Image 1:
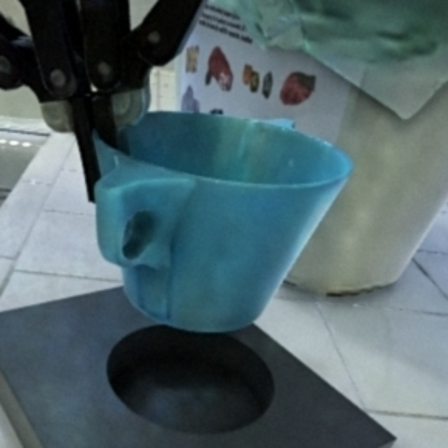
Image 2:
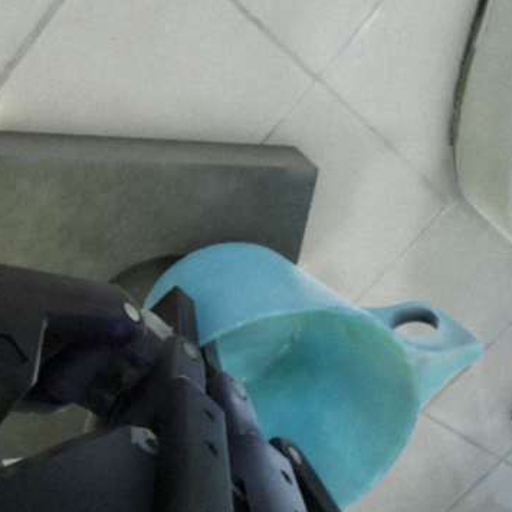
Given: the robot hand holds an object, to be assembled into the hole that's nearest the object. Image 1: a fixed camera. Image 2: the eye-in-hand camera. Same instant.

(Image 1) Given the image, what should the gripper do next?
Shift the object 5.6 mm right and 29.2 mm toward the camera. Then guide it straight in.
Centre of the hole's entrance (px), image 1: [190, 371]
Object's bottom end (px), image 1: [194, 293]
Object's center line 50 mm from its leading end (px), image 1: [215, 184]
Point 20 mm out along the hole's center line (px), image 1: [198, 336]
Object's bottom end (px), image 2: [222, 312]
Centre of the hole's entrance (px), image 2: [169, 328]
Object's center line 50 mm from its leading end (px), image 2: [261, 404]
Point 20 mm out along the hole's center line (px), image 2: [177, 358]
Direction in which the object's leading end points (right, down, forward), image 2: [-0.26, -0.42, 0.87]
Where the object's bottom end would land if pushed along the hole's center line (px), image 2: [209, 280]
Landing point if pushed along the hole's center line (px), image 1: [186, 334]

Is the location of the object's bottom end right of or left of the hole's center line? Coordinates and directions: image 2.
Right
